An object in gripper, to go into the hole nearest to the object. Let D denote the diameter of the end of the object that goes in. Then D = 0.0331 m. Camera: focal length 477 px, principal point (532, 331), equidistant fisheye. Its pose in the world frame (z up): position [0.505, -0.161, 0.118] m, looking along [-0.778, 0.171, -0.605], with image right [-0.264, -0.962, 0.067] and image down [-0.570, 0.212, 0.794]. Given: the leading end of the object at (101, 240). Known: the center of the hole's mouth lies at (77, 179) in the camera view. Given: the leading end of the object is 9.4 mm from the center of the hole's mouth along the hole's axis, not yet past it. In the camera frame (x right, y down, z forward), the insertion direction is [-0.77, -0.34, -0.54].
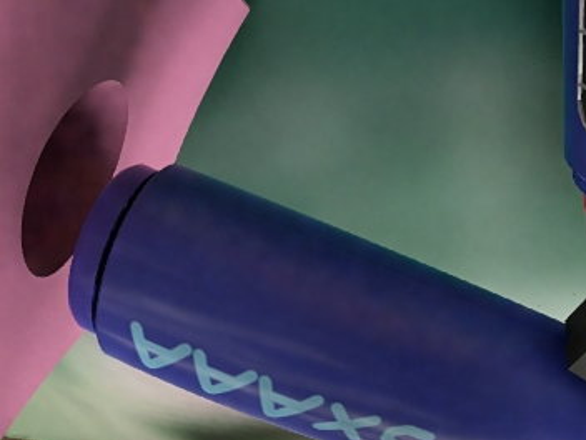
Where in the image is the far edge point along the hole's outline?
(105, 196)
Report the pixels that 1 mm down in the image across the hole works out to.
6.2
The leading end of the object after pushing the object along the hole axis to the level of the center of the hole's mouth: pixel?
(58, 221)
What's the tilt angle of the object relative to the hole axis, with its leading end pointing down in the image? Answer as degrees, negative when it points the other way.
0
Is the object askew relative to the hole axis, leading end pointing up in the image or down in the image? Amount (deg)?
0 degrees
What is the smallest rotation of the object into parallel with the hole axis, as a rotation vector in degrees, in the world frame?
[0, 0, -1]
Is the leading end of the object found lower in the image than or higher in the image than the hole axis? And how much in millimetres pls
lower, 7 mm
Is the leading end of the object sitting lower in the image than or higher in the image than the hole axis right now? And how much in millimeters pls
lower, 7 mm
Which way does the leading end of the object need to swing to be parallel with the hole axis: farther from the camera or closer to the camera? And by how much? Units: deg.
closer, 1 degree
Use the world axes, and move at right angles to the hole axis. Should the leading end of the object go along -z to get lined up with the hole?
yes
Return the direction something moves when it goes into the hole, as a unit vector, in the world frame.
[0.82, 0.58, 0.00]
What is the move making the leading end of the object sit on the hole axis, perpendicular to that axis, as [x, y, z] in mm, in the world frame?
[2.2, -3.1, -6.4]
